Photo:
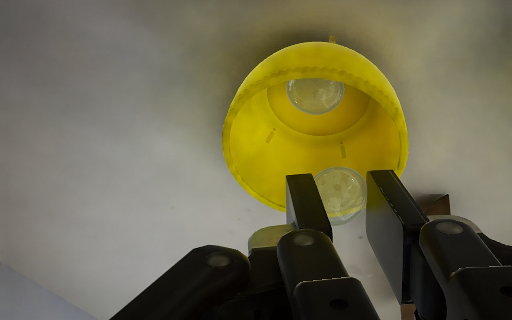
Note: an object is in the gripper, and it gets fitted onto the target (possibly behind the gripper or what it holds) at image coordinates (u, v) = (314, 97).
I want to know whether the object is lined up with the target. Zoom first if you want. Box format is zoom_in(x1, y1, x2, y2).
zoom_in(200, 50, 420, 270)
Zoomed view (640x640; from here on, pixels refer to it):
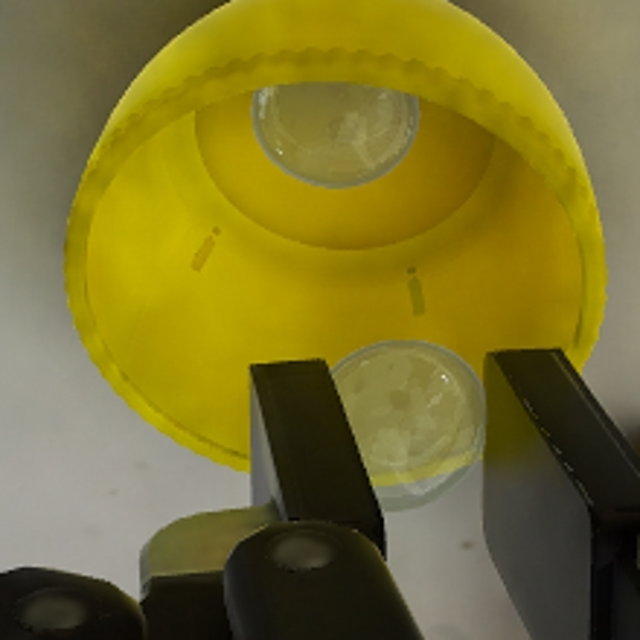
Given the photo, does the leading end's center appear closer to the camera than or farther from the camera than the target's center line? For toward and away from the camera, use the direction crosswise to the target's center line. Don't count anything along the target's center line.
farther
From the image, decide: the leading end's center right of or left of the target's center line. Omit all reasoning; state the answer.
right
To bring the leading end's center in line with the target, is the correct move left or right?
left
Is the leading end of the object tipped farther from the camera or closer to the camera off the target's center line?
farther
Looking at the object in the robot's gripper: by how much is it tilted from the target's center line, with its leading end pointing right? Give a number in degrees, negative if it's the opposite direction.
-12
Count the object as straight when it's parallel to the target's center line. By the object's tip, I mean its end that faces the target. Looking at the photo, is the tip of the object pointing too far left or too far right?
It's pointing too far left.
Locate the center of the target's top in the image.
(332, 137)
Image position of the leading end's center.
(390, 411)
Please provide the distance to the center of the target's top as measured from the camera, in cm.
20.4 cm
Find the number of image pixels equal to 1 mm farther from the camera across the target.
7.2
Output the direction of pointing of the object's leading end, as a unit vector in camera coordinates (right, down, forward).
[-0.08, -0.56, 0.82]
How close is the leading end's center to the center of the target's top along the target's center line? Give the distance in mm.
39.7 mm
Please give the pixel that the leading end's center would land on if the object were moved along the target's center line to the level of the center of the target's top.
(400, 188)
